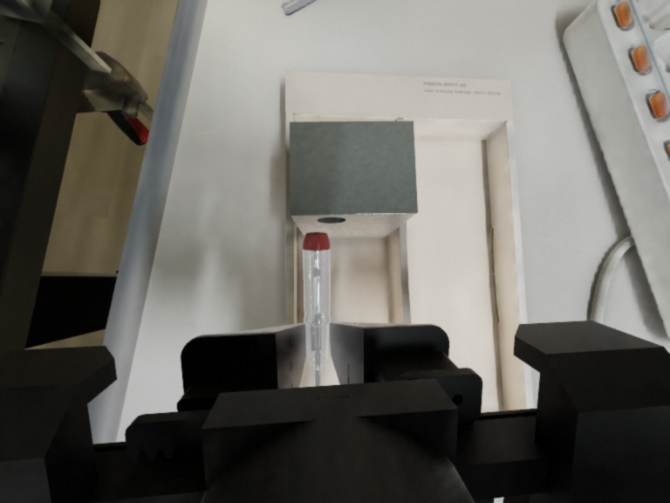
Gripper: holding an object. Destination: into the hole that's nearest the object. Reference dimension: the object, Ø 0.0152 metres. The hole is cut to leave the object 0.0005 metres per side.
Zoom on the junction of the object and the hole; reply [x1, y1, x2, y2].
[230, 200, 380, 350]
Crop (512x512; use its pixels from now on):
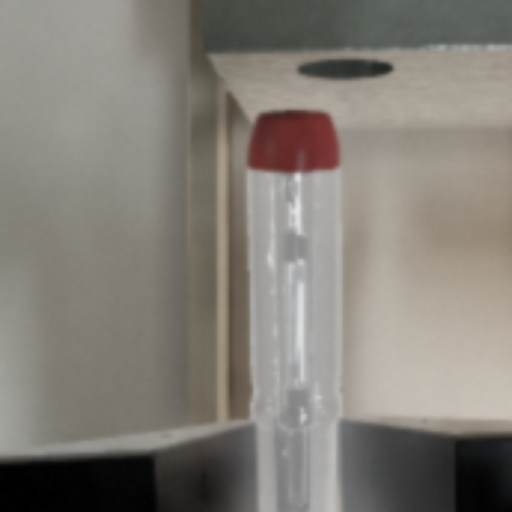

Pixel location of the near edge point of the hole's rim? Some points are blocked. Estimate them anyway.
[346, 58]

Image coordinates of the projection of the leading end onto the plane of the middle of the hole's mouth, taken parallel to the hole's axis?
[292, 62]

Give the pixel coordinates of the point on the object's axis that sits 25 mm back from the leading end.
[295, 265]

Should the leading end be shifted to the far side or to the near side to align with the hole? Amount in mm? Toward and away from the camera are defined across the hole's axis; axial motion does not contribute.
Hard to tell from this view: probably between 3 mm to the far side and 13 mm to the far side. I'd look again from closer, or from another side.

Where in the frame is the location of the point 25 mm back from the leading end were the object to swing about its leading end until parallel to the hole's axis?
[295, 269]

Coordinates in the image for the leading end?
[293, 112]

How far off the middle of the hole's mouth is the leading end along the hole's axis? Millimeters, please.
8 mm

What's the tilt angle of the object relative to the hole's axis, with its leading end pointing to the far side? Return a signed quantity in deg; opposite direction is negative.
-13

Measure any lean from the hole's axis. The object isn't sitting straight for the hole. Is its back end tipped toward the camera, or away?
Away

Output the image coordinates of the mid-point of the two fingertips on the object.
[306, 439]

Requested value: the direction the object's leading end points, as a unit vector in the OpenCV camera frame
[0.00, -0.99, -0.14]

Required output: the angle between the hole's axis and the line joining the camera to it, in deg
78°

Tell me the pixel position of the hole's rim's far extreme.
[344, 79]

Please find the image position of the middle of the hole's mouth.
[345, 69]

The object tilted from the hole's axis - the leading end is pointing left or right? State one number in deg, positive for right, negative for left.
0
